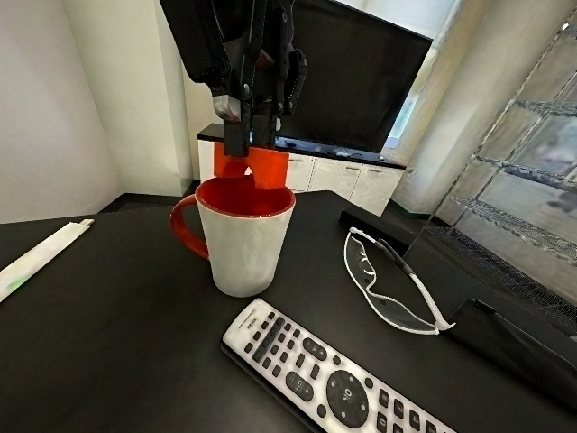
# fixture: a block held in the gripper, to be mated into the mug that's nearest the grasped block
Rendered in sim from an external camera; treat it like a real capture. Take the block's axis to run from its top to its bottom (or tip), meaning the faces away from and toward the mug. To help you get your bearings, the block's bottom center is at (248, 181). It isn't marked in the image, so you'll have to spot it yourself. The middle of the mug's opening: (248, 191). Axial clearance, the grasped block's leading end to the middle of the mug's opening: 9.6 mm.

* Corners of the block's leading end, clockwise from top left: (213, 176), (236, 175), (285, 187), (265, 190)
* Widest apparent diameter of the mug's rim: 93 px
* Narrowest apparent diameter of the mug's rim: 39 px
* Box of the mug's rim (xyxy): [199, 175, 292, 214]
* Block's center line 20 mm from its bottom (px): (250, 159)
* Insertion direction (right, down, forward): [-0.16, 0.84, 0.51]
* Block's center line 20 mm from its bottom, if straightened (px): (250, 159)
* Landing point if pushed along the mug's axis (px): (248, 191)
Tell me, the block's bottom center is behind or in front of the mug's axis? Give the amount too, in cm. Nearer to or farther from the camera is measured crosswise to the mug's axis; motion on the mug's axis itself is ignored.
Hard to tell from this view: somewhere between 0.30 cm in front and 0.70 cm behind. A closer look or another angle would help.
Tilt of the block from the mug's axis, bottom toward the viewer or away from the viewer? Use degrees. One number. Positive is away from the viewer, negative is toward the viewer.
-12
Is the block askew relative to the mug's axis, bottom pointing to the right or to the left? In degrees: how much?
Left, 1°
